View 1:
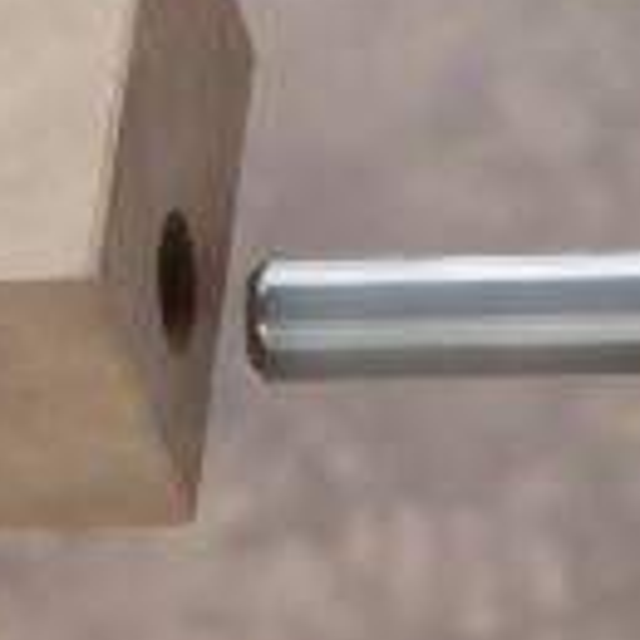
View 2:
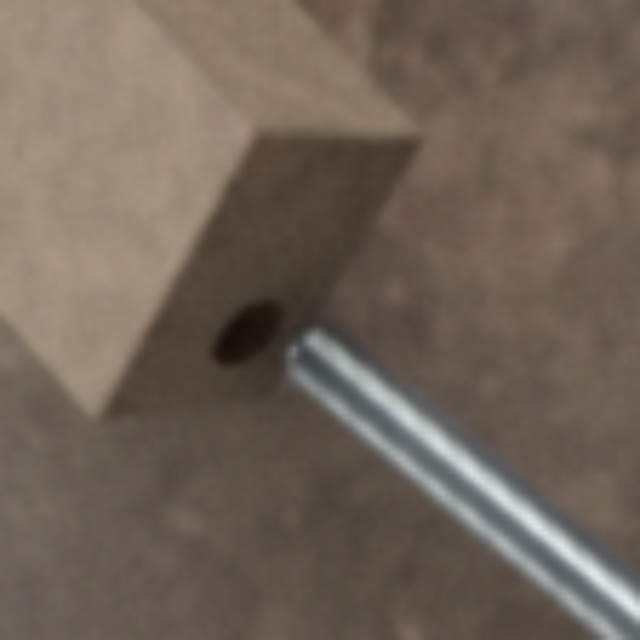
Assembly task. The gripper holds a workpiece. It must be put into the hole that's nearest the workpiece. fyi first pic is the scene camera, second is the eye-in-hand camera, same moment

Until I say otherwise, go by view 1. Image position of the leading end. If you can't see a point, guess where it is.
(249,320)
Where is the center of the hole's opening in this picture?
(177,284)
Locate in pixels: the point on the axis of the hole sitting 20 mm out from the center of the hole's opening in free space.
(519,272)
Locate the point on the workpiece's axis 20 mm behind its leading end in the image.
(593,312)
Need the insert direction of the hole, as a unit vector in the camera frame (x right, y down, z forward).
[-0.96, 0.04, 0.29]
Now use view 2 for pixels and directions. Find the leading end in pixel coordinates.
(304,344)
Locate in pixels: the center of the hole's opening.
(248,333)
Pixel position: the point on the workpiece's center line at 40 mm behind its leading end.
(597,586)
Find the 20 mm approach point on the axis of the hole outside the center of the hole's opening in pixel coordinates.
(371,468)
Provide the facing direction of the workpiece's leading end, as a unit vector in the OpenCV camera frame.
[-0.75, -0.61, 0.24]
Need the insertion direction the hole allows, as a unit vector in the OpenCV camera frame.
[-0.66, -0.69, 0.31]
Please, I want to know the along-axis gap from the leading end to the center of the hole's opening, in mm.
3 mm
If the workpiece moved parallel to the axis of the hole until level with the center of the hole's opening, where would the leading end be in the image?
(286,324)
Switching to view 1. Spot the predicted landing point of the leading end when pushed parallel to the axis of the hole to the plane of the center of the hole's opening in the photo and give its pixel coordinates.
(198,322)
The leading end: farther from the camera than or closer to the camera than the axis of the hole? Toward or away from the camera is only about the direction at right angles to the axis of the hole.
Farther
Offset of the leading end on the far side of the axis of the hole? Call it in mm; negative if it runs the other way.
5
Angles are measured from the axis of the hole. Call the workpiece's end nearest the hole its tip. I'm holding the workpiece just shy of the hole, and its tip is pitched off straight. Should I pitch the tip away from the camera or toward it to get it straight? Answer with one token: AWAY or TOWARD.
AWAY
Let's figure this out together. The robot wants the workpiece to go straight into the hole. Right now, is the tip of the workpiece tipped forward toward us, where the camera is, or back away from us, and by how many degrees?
Forward toward us, 8 degrees.
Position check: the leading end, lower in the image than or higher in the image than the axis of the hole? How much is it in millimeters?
Lower, 2 mm
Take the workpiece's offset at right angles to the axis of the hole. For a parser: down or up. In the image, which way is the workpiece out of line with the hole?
down
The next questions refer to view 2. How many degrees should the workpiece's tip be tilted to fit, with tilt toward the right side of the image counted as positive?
7°
